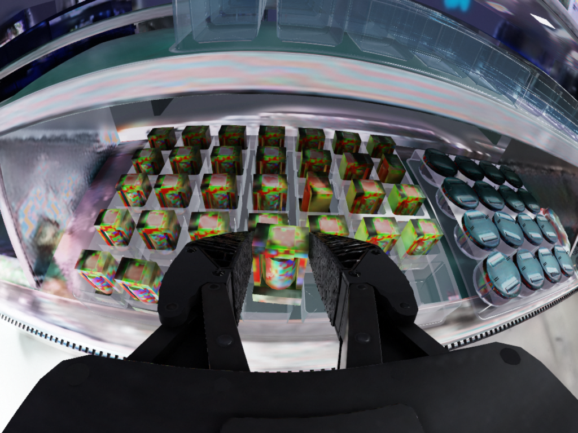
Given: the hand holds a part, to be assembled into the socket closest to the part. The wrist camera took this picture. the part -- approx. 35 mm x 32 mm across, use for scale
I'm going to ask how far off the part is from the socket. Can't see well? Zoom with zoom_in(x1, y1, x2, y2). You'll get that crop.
zoom_in(200, 200, 370, 370)
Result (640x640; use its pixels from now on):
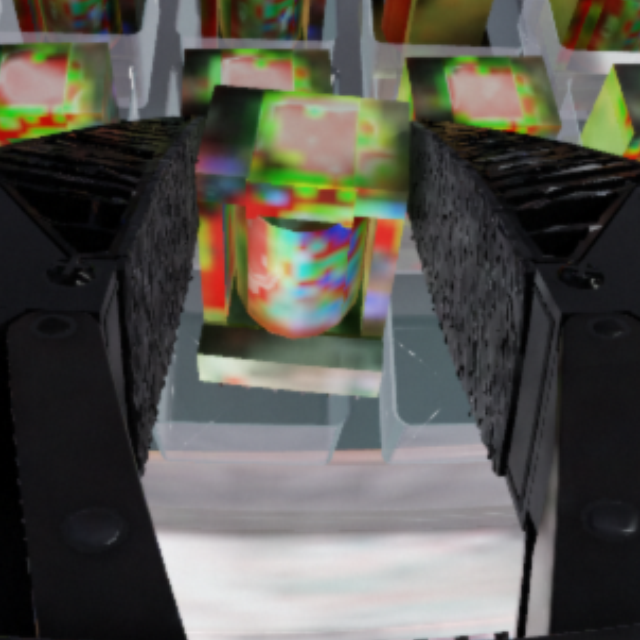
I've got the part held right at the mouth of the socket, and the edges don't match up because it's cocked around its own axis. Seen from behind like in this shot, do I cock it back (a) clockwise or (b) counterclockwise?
b
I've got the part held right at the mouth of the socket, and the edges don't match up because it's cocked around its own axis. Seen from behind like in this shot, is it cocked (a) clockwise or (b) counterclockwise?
a
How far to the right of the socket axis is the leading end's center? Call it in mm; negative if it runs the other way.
9
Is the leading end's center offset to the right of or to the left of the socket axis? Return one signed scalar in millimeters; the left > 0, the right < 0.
-9
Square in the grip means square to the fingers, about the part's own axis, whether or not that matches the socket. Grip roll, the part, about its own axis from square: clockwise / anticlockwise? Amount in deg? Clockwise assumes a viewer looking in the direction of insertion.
clockwise, 5.8°
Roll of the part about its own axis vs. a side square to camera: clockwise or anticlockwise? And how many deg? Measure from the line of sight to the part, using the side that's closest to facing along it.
clockwise, 2.5°
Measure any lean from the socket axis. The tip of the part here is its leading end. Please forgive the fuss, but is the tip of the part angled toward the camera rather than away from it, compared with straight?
Yes
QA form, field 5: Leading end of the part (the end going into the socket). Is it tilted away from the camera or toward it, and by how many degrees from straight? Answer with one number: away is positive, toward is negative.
-9.0°
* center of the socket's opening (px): (247, 328)
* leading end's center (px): (295, 325)
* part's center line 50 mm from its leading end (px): (306, 145)
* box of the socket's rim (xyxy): [138, 237, 352, 426]
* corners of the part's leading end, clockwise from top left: (239, 257), (365, 268), (358, 399), (218, 386)
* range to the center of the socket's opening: 19.0 cm
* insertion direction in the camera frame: [-0.08, 0.65, 0.75]
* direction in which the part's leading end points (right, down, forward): [-0.06, 0.76, 0.64]
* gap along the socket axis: 4 mm
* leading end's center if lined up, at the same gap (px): (247, 320)
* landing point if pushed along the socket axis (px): (294, 333)
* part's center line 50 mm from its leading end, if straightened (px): (309, 185)
